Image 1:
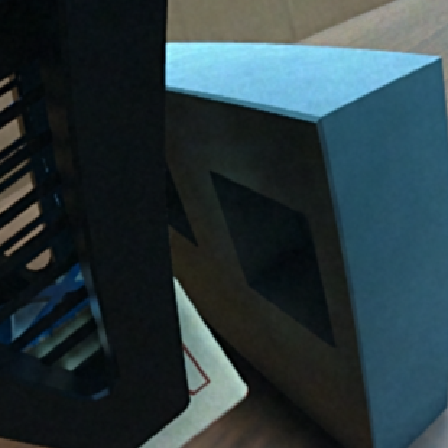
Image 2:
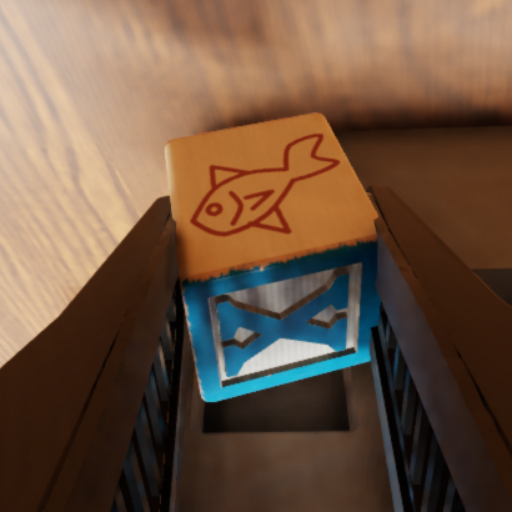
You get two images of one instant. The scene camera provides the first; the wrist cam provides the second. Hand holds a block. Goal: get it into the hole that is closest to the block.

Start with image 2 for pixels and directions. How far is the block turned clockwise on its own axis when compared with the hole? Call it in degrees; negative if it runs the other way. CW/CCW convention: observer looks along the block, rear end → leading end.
-13
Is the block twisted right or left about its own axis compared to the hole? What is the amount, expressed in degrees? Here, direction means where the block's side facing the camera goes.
13 deg right
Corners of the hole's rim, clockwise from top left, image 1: (208, 169), (307, 215), (336, 350), (247, 284)
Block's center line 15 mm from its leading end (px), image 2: (268, 245)
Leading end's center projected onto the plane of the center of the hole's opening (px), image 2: (275, 355)
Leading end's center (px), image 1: (178, 303)
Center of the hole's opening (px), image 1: (270, 257)
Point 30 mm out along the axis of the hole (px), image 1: (139, 342)
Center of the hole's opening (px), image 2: (271, 344)
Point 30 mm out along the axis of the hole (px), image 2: (265, 258)
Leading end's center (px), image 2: (272, 300)
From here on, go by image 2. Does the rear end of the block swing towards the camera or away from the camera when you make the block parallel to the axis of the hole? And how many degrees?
5 deg towards
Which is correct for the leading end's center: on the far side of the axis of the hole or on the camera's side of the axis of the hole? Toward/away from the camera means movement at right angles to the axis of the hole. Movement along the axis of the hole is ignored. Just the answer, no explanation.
Camera's side
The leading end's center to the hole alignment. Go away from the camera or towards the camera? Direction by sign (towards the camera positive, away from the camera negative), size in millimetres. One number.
-2
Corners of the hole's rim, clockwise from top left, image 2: (203, 275), (338, 272), (359, 430), (189, 433)
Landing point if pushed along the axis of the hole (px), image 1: (266, 247)
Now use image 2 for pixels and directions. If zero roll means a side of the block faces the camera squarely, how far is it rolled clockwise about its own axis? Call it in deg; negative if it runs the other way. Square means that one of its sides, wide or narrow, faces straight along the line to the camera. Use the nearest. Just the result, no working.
-11
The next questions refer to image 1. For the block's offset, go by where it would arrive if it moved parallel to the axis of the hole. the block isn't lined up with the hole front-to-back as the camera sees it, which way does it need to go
back, away from the camera
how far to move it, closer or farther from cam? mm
farther, 1 mm
